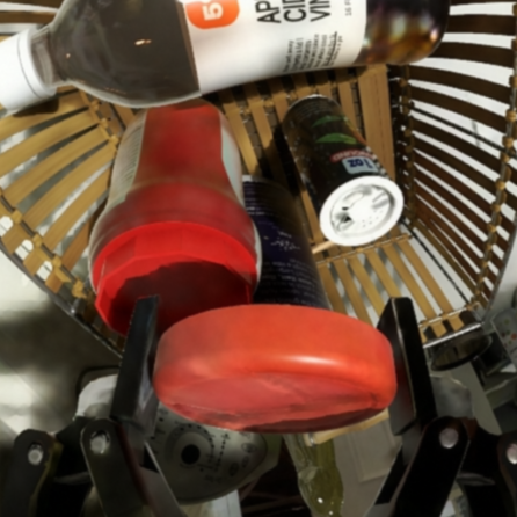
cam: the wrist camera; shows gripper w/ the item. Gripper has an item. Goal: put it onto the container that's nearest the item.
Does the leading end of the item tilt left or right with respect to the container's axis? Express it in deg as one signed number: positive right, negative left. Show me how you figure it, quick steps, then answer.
Leading end at (275, 364)
10 mm back along its center line: (274, 397)
If it were straight, that would be at (281, 396)
The difference has a component of 7.0 px left
At about 3.71 px/mm, that's 7.0 / 3.71 = 1.9 mm
Its rear end leans asin(1.9 / 10) = 11° that way, so its leading end points right
So: 11

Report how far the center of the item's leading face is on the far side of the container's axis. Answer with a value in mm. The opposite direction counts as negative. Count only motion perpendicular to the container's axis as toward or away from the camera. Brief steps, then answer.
Leading end at (275, 364), container at (175, 308)
Gap along the axis ≈ 34.3 mm
Pushed straight on, it lands at (257, 272)
Its miss has a component of 28.9 px towards the camera
Scale that way ≈ 1.82 px/mm
Offset = 28.9 / 1.82 = 15.9 mm
So: -15.9

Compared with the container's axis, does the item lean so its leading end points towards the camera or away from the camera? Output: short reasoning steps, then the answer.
If it were straight, the item would be seen about 63° from end-on
It's seen about 67° from end-on
Its rear end leans 67 - 63 = 4° away from the camera, so its leading end points towards the camera
So: Towards

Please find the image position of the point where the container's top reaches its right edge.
(254, 301)

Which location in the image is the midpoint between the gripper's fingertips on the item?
(275, 289)

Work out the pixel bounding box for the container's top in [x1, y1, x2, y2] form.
[96, 251, 254, 349]

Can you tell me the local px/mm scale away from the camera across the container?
1.7

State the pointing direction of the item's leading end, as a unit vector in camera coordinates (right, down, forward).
[0.01, -0.79, 0.61]

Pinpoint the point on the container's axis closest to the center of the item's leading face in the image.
(178, 397)
